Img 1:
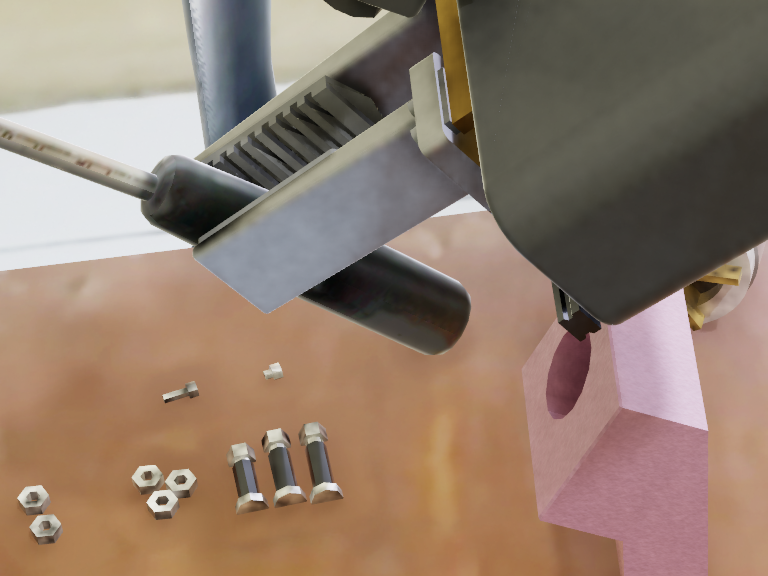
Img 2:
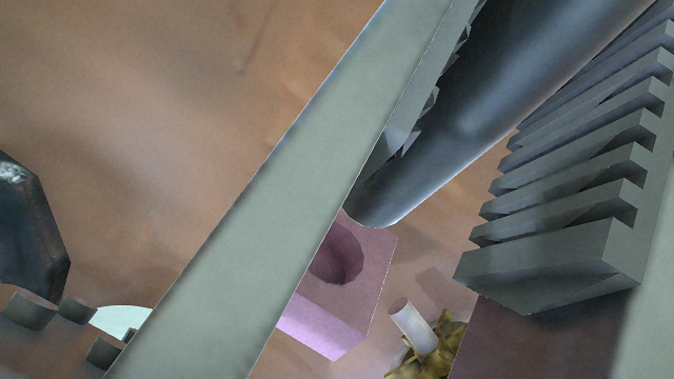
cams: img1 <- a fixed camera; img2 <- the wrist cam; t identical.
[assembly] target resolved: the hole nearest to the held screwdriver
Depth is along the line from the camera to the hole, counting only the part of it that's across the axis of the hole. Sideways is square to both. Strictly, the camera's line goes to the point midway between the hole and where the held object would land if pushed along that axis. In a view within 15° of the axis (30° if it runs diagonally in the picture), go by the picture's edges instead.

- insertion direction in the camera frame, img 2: [-0.43, 0.59, 0.68]
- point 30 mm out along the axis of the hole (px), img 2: (379, 193)
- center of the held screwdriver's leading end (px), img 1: (454, 323)
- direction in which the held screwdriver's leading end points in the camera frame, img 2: [-0.34, 0.47, 0.81]
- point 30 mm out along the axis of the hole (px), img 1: (450, 339)
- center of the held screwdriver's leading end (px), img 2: (365, 199)
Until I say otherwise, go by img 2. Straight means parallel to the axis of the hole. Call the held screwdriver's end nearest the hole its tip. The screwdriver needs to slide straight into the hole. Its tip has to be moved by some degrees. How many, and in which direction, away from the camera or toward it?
11.0 degrees, toward the camera.
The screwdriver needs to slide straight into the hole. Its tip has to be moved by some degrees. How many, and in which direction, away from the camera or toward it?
11.0 degrees, toward the camera.
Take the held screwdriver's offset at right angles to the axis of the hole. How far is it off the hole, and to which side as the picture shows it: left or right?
1.9 mm to the left
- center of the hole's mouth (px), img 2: (331, 250)
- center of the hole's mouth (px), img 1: (568, 371)
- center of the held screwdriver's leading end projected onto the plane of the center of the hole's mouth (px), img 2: (312, 264)
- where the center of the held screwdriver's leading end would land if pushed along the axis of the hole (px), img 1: (585, 359)
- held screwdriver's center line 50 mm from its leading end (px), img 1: (267, 240)
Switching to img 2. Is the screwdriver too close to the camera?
Yes.
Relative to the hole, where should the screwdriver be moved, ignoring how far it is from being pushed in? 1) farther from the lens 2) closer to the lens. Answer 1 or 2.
1
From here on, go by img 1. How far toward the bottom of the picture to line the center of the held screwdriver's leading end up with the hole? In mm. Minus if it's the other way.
3.7
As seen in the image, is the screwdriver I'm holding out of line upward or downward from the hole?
upward
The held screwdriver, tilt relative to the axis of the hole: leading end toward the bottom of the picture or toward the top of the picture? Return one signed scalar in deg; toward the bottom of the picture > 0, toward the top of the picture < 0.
7.5
